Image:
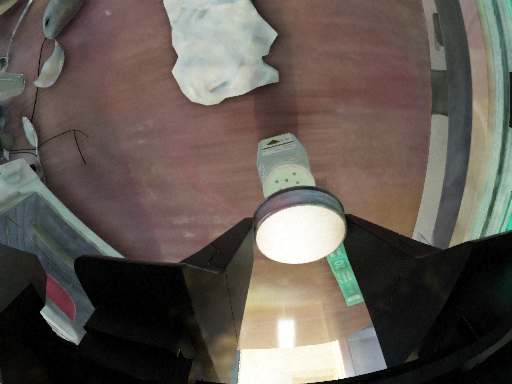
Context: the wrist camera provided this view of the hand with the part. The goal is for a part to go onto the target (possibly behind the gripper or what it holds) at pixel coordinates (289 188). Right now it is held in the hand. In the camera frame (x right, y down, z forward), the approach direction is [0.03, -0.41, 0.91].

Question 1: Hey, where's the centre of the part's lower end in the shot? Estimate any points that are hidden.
[298, 221]

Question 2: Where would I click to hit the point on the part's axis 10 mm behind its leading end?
[301, 237]

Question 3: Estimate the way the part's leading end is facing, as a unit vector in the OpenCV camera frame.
[0.04, -0.63, 0.78]

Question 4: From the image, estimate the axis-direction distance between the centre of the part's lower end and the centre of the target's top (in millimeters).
59.0 mm

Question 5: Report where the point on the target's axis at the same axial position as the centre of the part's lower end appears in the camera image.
[302, 235]

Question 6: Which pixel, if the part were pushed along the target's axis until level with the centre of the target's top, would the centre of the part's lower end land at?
[287, 178]

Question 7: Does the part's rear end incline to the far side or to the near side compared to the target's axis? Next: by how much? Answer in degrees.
Far side, 14°

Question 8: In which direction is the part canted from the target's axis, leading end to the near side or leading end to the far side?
Near side

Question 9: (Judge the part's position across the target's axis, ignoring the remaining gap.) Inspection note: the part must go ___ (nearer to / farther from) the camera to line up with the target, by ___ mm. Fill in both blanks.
Farther from, 8.4 mm

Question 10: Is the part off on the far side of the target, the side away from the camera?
No

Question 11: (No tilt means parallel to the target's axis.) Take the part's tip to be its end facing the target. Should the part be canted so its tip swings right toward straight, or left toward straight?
Left

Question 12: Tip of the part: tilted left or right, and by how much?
Right by 5°
